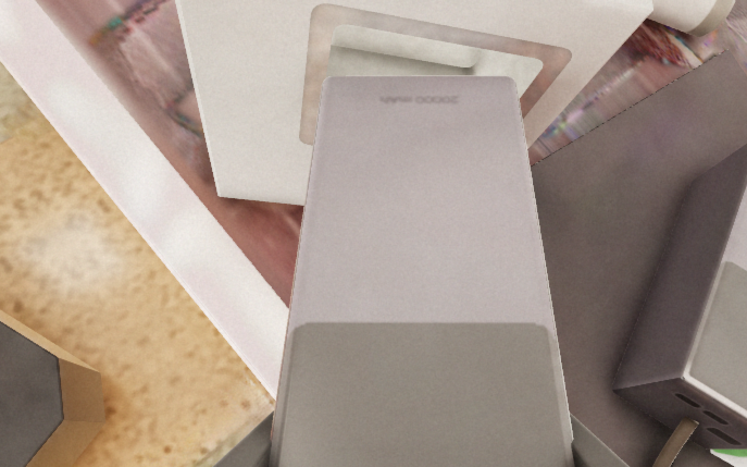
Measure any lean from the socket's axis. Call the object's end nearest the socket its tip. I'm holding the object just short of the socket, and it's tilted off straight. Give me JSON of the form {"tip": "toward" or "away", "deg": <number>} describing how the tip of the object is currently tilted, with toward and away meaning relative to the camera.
{"tip": "away", "deg": 16}
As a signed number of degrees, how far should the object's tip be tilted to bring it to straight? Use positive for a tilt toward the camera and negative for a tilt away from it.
+16°
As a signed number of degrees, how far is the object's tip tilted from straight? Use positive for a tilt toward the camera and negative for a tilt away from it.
-16°
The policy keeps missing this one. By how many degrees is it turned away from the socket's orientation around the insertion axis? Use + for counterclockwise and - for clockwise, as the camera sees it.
14°
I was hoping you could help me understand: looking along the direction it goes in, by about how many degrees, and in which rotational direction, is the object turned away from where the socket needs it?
14° counterclockwise
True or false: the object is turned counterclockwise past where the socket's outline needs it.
True
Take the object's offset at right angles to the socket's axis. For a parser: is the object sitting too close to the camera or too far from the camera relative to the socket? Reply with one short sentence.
It is too far from the camera.
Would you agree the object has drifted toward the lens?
No
